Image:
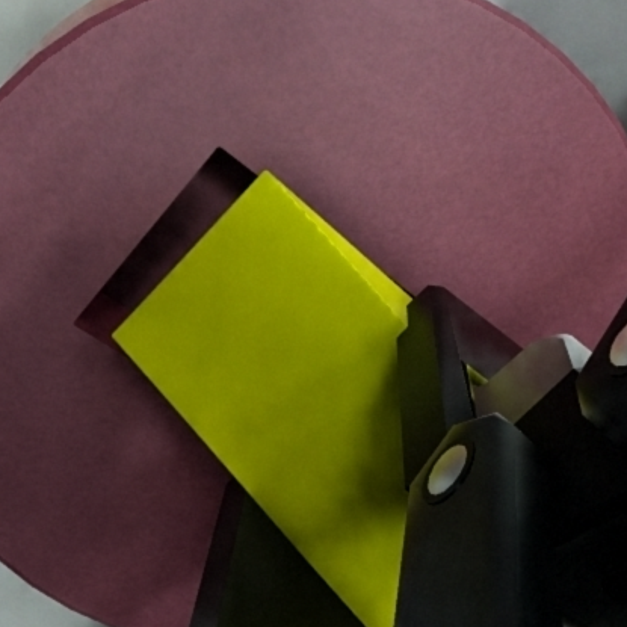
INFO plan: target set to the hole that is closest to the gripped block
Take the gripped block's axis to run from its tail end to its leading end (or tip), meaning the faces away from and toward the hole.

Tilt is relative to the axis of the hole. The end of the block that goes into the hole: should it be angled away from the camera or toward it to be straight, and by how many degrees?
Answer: Toward the camera, 5°

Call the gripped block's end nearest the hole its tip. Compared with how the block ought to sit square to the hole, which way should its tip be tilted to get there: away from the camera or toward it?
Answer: Toward it

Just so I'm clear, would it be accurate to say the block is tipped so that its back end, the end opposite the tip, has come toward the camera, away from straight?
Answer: Yes

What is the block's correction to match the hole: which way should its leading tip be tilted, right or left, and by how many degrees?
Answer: Left, 12 degrees

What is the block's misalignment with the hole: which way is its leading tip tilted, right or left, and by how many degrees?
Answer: Right, 12 degrees

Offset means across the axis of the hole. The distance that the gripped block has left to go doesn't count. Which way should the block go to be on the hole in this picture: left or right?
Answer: left

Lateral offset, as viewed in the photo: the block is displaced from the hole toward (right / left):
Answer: Right

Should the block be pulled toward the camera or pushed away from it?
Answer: pulled

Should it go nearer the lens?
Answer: Yes

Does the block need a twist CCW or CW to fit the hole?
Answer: It needs a 2° twist CCW.
